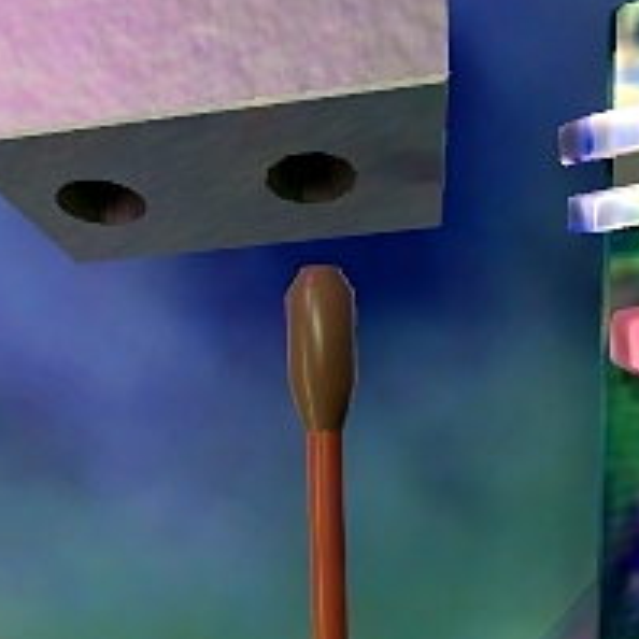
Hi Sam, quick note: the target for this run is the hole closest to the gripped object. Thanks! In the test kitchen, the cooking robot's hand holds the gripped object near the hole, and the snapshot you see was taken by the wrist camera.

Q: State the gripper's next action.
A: Swing the gripped object's tail end 12 deg toward the viewer, pivoting on its leading end. Move the gripped object 2 mm away from the viewer. Then slide it straight in.
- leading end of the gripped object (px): (319, 269)
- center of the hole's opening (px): (311, 179)
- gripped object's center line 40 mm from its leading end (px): (328, 576)
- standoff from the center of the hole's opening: 12 mm
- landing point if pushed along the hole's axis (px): (315, 169)
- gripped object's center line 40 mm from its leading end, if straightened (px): (332, 583)
